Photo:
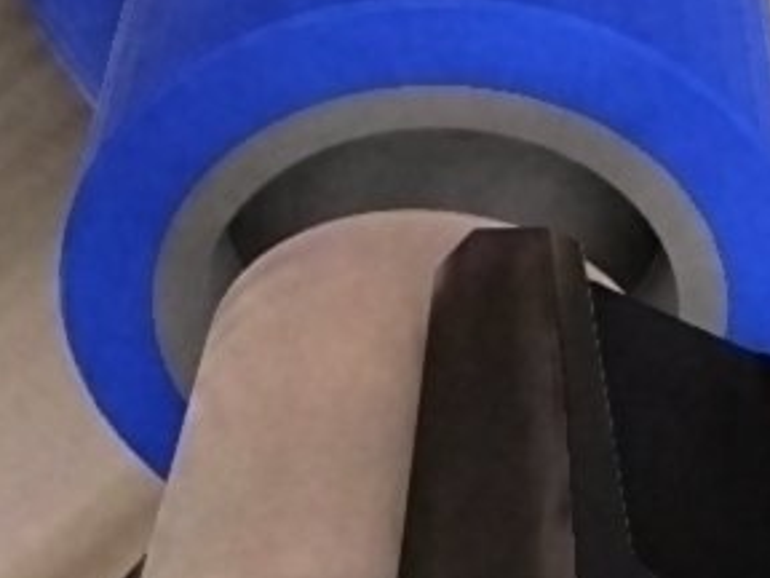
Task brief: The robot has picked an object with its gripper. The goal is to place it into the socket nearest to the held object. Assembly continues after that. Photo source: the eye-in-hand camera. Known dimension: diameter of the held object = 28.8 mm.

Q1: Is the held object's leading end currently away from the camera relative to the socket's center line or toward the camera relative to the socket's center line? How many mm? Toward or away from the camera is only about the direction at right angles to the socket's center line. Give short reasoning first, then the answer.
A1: Leading end at x=438, y=375, socket at x=441, y=319
Gap along the axis ≈ 7.4 mm
Pushed straight in, it lands at x=441, y=297
Its miss has a component of 21.9 px toward the camera
Scale that way ≈ 11.63 px/mm
Offset = 21.9 / 11.63 = 1.9 mm
Answer: toward, 1.9 mm
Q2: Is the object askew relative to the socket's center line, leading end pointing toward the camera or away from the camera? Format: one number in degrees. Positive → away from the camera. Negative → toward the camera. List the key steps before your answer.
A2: Leading end at x=438, y=375
10 mm back along its center line: x=418, y=499
If it were straight, that would be at x=433, y=491
The difference has a component of 8.3 px away from the camera
At about 12.1 px/mm, that's 8.3 / 12.1 = 0.7 mm
Its rear end leans asin(0.7 / 10) = 4° that way, so its leading end points toward the camera
Answer: -4
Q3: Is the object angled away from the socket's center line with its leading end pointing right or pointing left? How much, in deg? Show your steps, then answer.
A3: Leading end at x=438, y=375
10 mm back along its center line: x=418, y=499
If it were straight, that would be at x=433, y=491
The difference has a component of 14.9 px left
At about 17.05 px/mm, that's 14.9 / 17.05 = 0.9 mm
Its rear end leans asin(0.9 / 10) = 5° that way, so its leading end points right
Answer: right, 5 degrees
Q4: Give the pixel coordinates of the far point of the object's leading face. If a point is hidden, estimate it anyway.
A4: x=433, y=525
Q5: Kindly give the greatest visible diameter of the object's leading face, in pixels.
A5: 462 px
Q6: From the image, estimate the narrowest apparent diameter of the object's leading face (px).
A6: 318 px
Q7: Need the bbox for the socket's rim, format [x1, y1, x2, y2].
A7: [201, 127, 678, 488]
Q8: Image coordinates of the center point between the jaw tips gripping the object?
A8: x=443, y=475
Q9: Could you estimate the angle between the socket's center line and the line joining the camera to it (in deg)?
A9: 41 degrees
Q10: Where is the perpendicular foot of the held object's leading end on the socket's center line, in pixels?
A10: x=438, y=397
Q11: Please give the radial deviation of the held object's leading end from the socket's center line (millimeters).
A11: 1.9 mm
